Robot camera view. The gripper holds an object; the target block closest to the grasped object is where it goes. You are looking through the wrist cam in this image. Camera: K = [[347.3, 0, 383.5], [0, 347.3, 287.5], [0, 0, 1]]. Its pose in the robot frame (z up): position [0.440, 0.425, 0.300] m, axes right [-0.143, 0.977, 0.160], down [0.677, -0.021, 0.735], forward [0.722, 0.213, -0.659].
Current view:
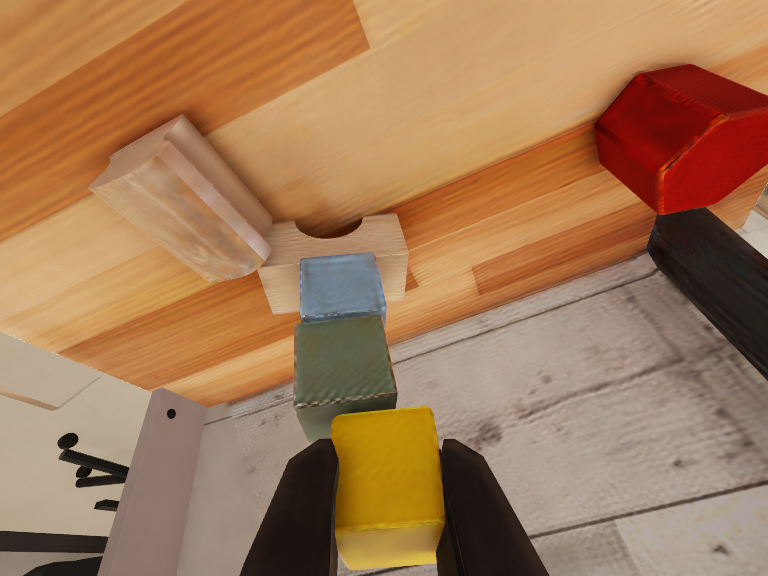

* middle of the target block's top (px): (349, 420)
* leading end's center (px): (387, 435)
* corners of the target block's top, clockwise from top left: (292, 408), (398, 392), (394, 430), (307, 444)
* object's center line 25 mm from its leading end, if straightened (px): (402, 532)
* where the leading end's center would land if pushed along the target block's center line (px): (384, 417)
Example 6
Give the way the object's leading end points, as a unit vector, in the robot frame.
[0.16, 0.15, -0.98]
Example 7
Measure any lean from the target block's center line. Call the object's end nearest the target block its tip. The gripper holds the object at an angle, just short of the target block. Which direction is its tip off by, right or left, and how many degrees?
Right, 7 degrees
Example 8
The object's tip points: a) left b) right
b
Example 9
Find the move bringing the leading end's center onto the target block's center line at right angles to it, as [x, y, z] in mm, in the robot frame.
[0.1, -11.2, 0.0]
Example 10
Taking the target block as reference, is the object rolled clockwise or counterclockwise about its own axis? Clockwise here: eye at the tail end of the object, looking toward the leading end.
counterclockwise
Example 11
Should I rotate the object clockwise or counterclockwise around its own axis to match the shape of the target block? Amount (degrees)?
clockwise, 7°
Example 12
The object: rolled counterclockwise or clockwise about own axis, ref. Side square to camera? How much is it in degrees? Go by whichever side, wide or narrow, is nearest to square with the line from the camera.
counterclockwise, 5°
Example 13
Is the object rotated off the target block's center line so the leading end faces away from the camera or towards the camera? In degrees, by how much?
away, 11°
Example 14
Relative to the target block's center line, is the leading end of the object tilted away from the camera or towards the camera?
away
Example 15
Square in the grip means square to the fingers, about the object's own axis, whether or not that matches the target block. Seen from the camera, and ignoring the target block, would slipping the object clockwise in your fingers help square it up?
Yes
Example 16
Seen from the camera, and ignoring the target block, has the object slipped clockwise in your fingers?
No
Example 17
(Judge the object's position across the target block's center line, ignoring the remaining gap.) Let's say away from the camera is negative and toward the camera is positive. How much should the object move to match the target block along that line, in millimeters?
+1.7 mm
